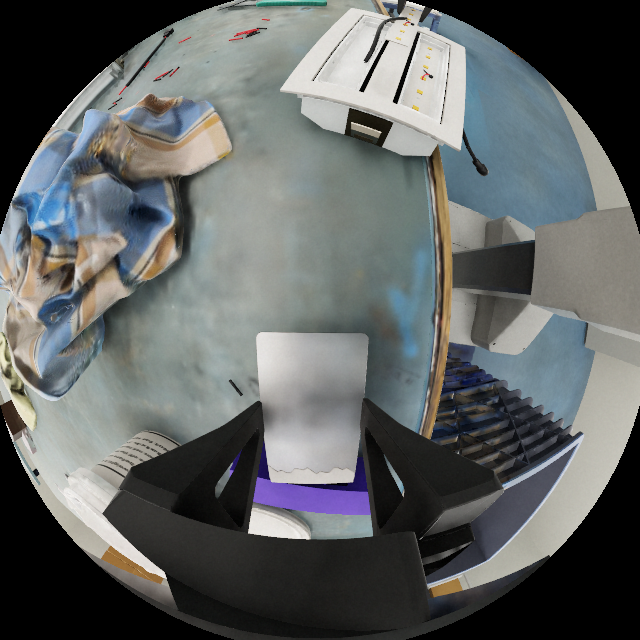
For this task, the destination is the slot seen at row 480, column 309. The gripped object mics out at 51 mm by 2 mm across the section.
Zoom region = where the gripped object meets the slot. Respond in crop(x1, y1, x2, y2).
crop(170, 270, 450, 550)
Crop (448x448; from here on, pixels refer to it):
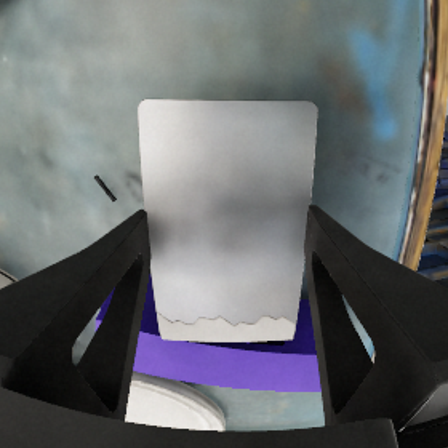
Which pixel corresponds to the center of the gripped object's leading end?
[227, 340]
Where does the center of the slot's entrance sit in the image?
[222, 336]
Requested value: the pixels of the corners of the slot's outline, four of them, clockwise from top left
[159, 321], [284, 340], [285, 346], [158, 327]
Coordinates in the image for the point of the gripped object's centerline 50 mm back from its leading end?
[227, 236]
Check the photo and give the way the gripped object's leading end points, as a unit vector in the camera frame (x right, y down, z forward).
[-0.02, 0.99, 0.13]
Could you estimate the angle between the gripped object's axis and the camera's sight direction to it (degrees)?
41.3 degrees
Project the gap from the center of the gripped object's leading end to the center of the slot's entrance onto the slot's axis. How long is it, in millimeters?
7.1 mm
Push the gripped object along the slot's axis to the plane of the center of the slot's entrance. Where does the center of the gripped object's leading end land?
[223, 350]
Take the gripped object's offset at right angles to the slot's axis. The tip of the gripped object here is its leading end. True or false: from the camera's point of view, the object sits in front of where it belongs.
True
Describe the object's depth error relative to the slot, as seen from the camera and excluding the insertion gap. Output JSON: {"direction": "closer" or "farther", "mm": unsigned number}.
{"direction": "closer", "mm": 7.7}
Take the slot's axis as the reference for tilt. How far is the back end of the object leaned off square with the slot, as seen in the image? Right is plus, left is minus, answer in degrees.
-12.6°
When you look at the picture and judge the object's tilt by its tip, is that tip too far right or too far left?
The tip is too far right.
